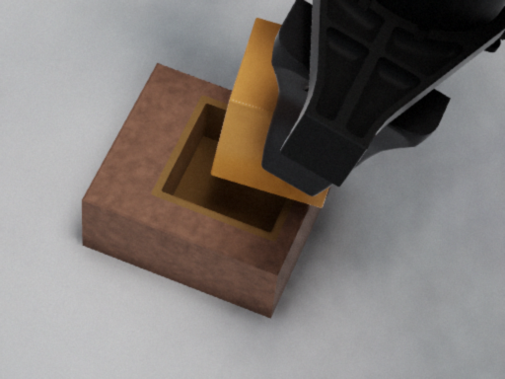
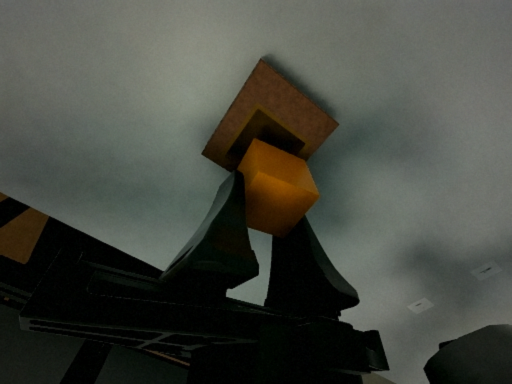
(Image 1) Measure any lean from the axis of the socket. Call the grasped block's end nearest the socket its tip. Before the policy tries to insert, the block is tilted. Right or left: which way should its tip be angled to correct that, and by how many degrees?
Right, 6 degrees

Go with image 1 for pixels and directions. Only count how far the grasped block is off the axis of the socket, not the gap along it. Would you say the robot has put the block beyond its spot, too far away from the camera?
Yes

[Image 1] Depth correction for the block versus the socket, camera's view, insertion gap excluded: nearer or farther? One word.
nearer

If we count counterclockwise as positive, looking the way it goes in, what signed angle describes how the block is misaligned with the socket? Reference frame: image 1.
8°

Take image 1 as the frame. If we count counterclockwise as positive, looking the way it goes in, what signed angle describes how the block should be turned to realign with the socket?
-8°

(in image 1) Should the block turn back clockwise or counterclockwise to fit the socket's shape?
clockwise

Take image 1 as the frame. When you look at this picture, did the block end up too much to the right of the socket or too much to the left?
right

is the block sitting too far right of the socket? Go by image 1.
yes

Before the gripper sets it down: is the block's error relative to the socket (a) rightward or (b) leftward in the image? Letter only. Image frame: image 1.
a

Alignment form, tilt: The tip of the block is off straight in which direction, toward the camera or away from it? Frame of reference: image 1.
The tip is off straight by 6° toward the camera.
